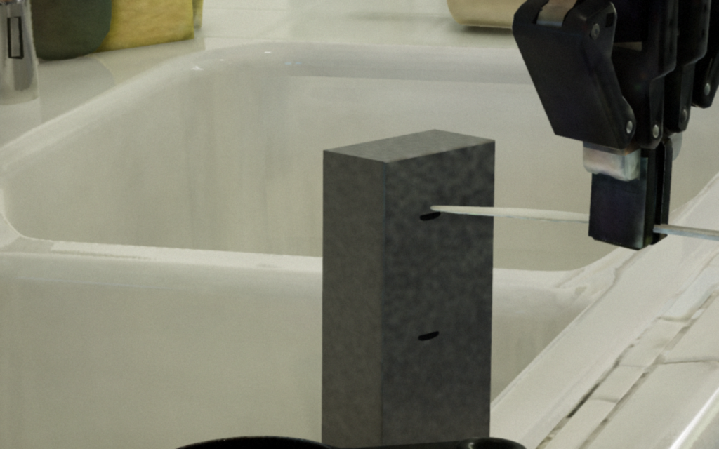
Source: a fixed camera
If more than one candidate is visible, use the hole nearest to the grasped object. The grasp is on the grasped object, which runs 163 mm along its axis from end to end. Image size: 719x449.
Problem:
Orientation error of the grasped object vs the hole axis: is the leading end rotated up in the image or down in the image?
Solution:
Down

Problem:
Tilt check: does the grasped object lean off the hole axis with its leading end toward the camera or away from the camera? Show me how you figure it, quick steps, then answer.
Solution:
Leading end at (430,207)
50 mm back along its center line: (551,221)
If it were straight, that would be at (535,228)
The difference has a component of 16.1 px away from the camera
At about 1.78 px/mm, that's 16.1 / 1.78 = 9.0 mm
Its tail end leans asin(9.0 / 50) = 10° that way, so its leading end points toward the camera
So: Toward

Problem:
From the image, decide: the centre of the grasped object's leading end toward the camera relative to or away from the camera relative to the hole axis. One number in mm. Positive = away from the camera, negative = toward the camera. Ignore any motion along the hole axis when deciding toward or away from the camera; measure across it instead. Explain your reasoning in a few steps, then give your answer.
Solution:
Leading end at (430,207), hole at (430,216)
Gap along the axis ≈ 2.9 mm
Pushed straight in, it lands at (424,206)
Its miss has a component of 7.5 px toward the camera
Scale that way ≈ 1.81 px/mm
Offset = 7.5 / 1.81 = 4.1 mm
So: -4.1

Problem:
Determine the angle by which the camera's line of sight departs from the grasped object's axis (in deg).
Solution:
59

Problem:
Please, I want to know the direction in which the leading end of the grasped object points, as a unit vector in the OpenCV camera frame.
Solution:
[-0.84, -0.11, 0.53]

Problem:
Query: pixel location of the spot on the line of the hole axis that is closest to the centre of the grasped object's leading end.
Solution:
(435,217)

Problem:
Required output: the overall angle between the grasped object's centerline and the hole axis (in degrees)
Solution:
11
